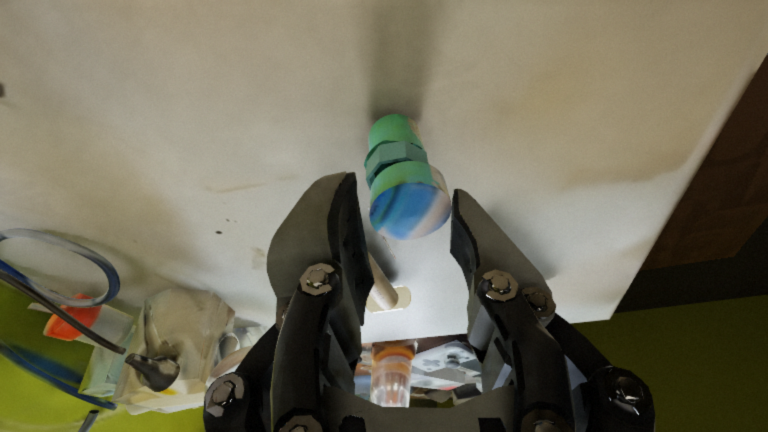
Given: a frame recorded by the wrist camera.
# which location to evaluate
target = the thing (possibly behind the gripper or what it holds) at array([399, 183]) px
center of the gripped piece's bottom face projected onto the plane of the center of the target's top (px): (406,183)
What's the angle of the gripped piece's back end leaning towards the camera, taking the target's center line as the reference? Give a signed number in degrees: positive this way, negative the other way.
5
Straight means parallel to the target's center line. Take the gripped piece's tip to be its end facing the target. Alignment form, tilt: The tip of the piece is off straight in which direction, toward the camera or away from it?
The tip is off straight by 5° away from the camera.
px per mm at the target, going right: 2.4
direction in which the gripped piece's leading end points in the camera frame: [0.03, -0.71, 0.70]
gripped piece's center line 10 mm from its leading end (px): (408,209)
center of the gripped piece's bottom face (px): (407,192)
